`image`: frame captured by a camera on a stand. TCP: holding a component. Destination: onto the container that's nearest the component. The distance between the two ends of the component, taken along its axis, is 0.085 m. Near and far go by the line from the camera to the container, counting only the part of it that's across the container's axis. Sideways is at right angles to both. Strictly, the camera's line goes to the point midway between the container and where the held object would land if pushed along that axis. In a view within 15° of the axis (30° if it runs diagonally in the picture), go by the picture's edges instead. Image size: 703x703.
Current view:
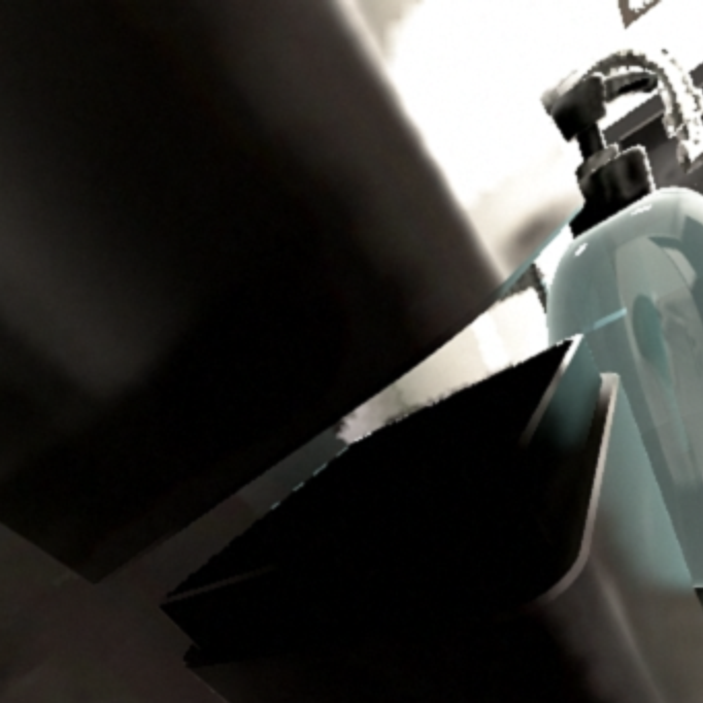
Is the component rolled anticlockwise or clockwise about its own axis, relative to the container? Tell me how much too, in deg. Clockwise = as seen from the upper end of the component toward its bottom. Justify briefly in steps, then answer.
Across its bottom, its midline runs from (247, 465) to (564, 229)
Matched to the container, that would run from (246, 465) to (564, 229)
So it's rolled about 0°
Answer: 0°
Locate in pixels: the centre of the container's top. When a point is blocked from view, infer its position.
(390, 453)
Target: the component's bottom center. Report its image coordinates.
(361, 380)
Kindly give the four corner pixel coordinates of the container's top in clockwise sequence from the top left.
(144, 610), (359, 436), (585, 330), (490, 508)
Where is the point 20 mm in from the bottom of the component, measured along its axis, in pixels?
(252, 244)
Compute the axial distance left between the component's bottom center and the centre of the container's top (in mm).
11.9
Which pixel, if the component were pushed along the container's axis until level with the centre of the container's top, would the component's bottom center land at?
(405, 449)
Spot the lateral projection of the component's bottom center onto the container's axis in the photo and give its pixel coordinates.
(347, 387)
